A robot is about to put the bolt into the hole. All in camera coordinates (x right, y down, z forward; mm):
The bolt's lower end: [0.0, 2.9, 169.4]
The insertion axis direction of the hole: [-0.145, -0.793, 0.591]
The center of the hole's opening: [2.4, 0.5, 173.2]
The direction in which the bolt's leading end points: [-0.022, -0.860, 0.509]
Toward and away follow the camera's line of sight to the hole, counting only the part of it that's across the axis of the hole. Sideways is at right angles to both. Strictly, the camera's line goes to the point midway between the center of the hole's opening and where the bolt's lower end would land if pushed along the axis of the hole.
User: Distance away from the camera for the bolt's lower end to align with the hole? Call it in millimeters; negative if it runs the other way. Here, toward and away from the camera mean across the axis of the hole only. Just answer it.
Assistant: 2

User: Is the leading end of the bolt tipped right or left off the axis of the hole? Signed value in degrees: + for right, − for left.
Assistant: 8

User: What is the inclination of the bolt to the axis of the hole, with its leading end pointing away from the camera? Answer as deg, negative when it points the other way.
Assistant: -5

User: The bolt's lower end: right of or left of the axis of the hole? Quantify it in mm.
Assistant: 3 mm left
